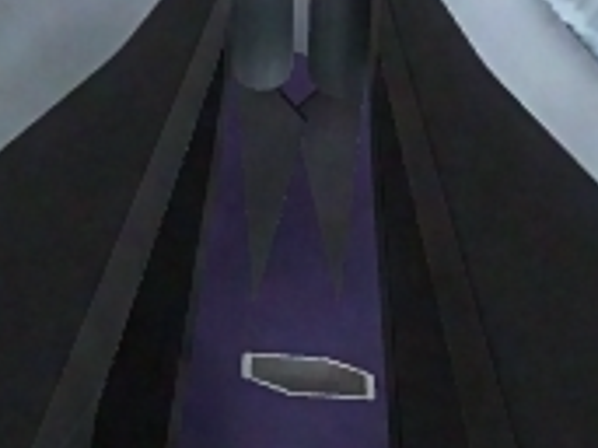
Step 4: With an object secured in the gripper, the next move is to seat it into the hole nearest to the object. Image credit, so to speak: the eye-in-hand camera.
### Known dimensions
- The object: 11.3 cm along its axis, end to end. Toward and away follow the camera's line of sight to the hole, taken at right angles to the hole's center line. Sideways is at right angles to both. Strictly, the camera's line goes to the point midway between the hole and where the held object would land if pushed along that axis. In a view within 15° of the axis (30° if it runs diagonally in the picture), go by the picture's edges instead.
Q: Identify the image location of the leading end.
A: x=296, y=304
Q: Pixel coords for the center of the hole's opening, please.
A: x=308, y=376
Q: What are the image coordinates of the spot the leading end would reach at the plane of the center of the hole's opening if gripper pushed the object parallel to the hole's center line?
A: x=288, y=319
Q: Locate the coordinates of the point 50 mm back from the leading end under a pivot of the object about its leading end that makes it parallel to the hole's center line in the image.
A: x=402, y=98
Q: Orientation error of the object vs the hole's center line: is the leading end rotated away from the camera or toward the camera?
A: toward
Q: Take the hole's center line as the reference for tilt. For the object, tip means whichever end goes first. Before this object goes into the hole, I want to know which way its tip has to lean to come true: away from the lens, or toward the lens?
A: Away from the lens
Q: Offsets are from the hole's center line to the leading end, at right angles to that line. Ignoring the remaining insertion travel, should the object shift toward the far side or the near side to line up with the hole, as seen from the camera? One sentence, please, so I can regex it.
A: It should shift toward the near side.
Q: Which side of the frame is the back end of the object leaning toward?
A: Left
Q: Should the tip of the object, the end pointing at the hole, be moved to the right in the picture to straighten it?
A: No
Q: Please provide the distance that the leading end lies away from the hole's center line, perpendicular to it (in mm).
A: 7.0 mm
